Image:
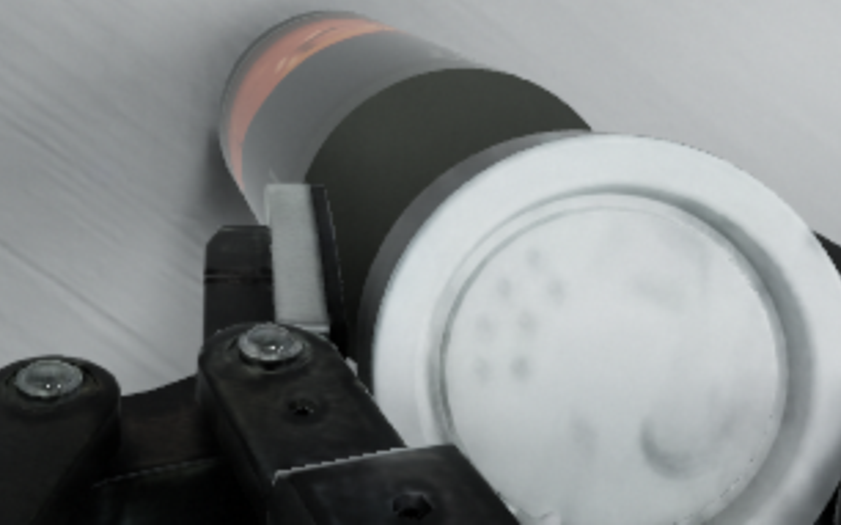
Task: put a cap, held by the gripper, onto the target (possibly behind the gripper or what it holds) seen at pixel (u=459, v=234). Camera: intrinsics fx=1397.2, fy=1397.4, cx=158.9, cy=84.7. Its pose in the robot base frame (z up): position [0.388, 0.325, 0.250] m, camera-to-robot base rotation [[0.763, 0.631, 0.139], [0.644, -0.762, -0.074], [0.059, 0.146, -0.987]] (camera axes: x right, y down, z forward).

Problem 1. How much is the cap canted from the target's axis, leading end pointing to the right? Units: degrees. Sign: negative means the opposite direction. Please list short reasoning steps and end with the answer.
Leading end at (575, 349)
10 mm back along its center line: (606, 372)
If it were straight, that would be at (617, 388)
The difference has a component of 10.8 px to the left
At about 11.55 px/mm, that's 10.8 / 11.55 = 0.9 mm
Its tail end leans asin(0.9 / 10) = 5° that way, so its leading end points to the right
So: 5

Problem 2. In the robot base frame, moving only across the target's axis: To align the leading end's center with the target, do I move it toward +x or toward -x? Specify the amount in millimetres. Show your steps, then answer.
Move to the right ≈ 0.1 mm, along [0.76, 0.64, 0.00]
Move toward the bottom of the picture ≈ -0.5 mm, along [0.64, -0.76, 0.00]
x: 0.1 × 0.76 + -0.5 × 0.64 = -0.2 mm
So: 0.2 mm -x

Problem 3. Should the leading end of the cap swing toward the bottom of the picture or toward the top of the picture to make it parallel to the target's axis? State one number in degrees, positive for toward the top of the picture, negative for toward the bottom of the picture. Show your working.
Leading end at (575, 349)
10 mm back along its center line: (606, 372)
If it were straight, that would be at (617, 388)
The difference has a component of 15.6 px toward the top of the picture
At about 11.32 px/mm, that's 15.6 / 11.32 = 1.4 mm
Its tail end leans asin(1.4 / 10) = 8° that way, so its leading end points toward the bottom of the picture
So: 8

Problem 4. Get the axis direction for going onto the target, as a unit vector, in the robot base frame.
[0.00, 0.00, -1.00]

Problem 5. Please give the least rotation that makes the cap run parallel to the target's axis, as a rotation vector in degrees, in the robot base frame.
[3, 9, 0]

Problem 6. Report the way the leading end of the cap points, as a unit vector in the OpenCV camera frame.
[0.03, -0.01, 1.00]

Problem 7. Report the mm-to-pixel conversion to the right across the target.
8.2

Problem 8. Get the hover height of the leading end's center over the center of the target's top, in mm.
39.9

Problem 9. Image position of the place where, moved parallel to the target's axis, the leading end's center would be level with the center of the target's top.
(458, 238)
